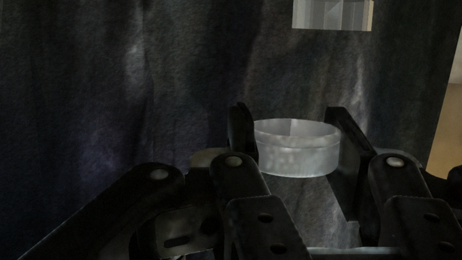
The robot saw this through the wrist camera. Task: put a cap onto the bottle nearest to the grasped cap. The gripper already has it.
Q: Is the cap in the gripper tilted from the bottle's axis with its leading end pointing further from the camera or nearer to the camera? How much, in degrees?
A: nearer, 1°
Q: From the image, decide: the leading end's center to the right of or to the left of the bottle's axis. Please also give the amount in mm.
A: left, 9 mm
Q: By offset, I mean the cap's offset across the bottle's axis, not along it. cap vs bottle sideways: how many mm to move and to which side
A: 9 mm, right
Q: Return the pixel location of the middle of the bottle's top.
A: [331, 29]
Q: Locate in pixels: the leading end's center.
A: [293, 127]
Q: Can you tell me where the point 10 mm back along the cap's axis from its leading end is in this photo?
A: [291, 158]
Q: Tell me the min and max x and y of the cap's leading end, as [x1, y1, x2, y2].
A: [247, 118, 341, 137]
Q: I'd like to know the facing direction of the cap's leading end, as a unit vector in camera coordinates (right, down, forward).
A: [0.03, -0.98, -0.21]
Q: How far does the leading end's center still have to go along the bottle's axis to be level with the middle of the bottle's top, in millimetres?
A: 30 mm
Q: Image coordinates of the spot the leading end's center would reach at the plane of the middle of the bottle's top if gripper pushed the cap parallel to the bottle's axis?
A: [299, 28]
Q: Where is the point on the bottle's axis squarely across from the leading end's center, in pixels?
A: [324, 128]
